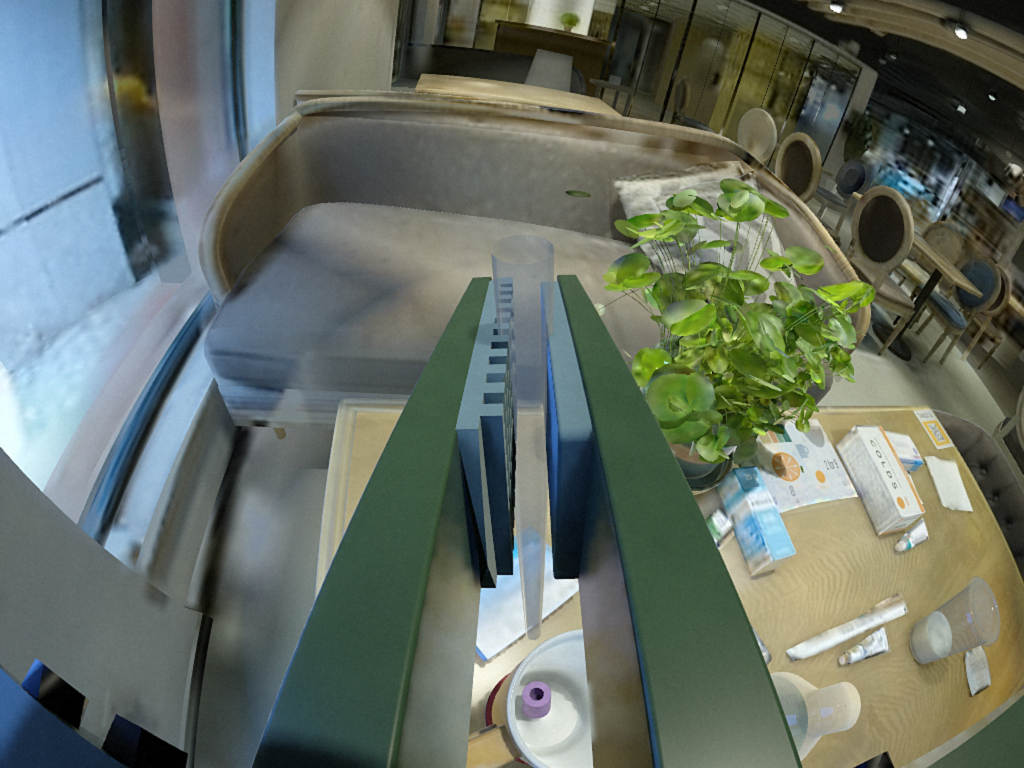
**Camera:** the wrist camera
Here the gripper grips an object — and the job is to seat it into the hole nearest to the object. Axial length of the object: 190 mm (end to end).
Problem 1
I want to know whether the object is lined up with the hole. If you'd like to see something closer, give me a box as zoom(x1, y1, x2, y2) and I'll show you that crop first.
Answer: zoom(480, 580, 620, 720)
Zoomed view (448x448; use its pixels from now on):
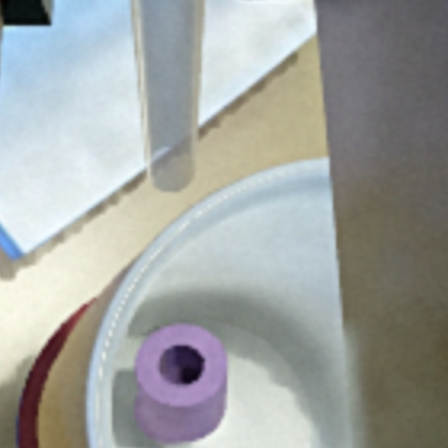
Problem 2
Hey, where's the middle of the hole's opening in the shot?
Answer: x=181, y=364
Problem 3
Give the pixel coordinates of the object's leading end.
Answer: x=171, y=169
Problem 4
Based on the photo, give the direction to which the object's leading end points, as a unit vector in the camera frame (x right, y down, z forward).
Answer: [0.05, 0.69, 0.72]
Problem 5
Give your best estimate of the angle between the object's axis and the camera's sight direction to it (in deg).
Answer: 12 degrees
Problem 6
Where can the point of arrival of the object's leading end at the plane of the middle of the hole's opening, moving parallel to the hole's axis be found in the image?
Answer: x=182, y=364
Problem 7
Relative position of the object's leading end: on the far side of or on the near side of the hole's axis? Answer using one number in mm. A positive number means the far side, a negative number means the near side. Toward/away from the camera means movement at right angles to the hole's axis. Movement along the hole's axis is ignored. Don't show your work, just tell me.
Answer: 0.2
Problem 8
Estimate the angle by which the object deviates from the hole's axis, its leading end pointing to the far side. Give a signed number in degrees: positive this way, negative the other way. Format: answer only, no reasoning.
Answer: 12
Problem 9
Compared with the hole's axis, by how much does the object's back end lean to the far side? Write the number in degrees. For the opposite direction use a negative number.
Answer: -12
